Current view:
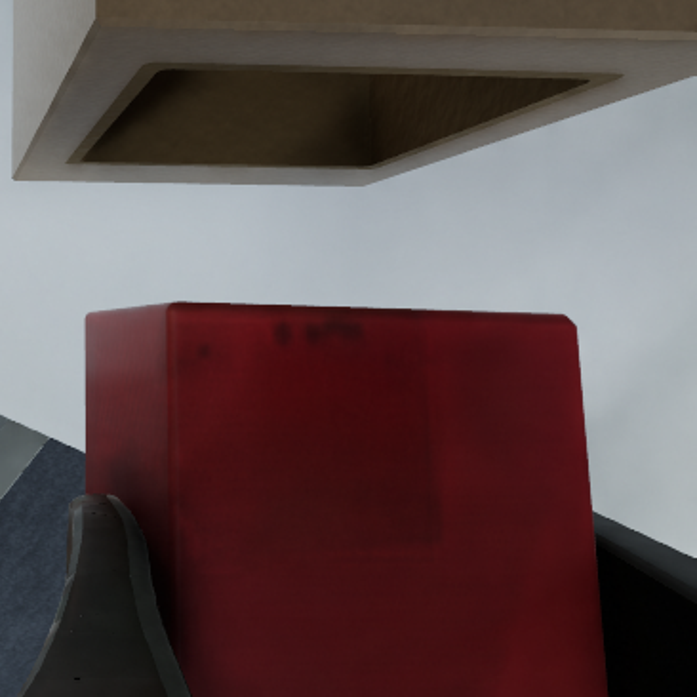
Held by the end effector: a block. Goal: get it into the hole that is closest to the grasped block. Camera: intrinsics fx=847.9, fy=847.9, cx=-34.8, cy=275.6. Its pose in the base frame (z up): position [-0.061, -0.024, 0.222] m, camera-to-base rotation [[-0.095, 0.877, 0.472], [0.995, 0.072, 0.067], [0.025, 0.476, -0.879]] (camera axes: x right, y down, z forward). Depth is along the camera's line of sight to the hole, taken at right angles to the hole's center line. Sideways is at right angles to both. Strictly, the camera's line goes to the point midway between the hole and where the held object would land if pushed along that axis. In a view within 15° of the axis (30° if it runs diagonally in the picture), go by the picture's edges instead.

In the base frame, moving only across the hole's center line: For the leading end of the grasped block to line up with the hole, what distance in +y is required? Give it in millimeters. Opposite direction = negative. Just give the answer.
2.0
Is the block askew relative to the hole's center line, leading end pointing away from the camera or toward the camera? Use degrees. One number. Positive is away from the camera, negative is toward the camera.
0.0
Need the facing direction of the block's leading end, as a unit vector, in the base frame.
[-0.84, -0.06, -0.53]
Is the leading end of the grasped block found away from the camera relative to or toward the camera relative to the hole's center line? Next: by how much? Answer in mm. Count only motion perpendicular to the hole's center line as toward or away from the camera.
4.7 mm toward
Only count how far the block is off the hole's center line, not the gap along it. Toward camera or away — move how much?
4.7 mm away from the camera.
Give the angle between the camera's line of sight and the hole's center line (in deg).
77.1
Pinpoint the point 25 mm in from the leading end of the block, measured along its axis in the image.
(293, 487)
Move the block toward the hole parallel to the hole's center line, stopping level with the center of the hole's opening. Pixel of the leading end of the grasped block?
(286, 121)
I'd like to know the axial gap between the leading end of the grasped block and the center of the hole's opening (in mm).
26.9
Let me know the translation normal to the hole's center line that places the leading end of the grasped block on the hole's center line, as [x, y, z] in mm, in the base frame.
[2.2, 2.0, -3.7]
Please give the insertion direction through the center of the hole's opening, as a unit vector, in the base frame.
[-0.85, -0.06, -0.53]
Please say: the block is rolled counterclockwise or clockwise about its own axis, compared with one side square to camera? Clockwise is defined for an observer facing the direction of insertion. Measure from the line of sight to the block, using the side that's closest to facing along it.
clockwise
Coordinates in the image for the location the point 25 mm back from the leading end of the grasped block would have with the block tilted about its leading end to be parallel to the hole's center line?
(291, 487)
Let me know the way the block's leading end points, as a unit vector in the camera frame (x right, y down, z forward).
[0.00, -1.00, 0.07]
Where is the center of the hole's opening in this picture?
(287, 128)
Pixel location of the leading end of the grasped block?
(289, 308)
